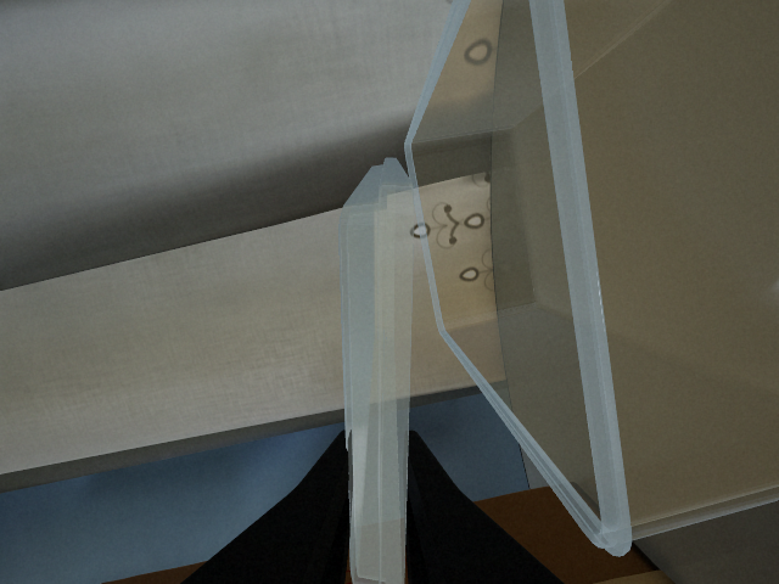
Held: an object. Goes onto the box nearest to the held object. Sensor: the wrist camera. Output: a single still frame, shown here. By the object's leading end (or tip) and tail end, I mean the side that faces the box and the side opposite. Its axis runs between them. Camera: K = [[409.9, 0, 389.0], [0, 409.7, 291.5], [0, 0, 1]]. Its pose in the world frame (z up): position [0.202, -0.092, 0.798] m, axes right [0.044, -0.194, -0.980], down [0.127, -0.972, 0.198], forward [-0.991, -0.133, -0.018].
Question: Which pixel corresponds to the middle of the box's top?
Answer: x=451, y=242
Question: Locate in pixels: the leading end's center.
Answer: x=398, y=303
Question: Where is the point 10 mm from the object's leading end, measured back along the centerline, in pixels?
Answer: x=373, y=303
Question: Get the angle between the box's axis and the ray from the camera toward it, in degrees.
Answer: 79°
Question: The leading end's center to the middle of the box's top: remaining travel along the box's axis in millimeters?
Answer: 21.0 mm
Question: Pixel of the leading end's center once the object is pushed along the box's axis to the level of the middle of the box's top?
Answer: x=447, y=293
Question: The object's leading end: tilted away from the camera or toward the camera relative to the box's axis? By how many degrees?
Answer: Toward, 1°
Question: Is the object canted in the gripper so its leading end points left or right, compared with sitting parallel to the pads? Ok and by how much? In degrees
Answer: Right, 89°
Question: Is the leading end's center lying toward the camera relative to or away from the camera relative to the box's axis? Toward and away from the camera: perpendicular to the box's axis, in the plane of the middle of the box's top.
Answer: Away
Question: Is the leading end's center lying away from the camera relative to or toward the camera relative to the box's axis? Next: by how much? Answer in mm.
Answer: Away, 29.0 mm
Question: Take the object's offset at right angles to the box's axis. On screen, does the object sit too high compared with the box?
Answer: No
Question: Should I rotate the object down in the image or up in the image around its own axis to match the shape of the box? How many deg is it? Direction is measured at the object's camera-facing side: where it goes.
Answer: Up, 12°
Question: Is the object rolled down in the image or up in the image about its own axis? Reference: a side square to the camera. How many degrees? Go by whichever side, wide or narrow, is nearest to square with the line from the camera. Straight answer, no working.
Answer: Down, 21°
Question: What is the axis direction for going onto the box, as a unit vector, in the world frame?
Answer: [0.00, 0.00, -1.00]
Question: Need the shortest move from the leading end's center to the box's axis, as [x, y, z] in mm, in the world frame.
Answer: [26.7, 21.6, 0.0]
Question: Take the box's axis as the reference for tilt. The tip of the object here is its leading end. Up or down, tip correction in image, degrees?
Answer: Up 12°
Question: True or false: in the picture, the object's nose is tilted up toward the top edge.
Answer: False
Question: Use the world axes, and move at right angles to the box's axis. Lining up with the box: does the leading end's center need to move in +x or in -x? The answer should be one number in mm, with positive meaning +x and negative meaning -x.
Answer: 26.7
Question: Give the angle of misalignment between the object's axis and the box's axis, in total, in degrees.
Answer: 12°
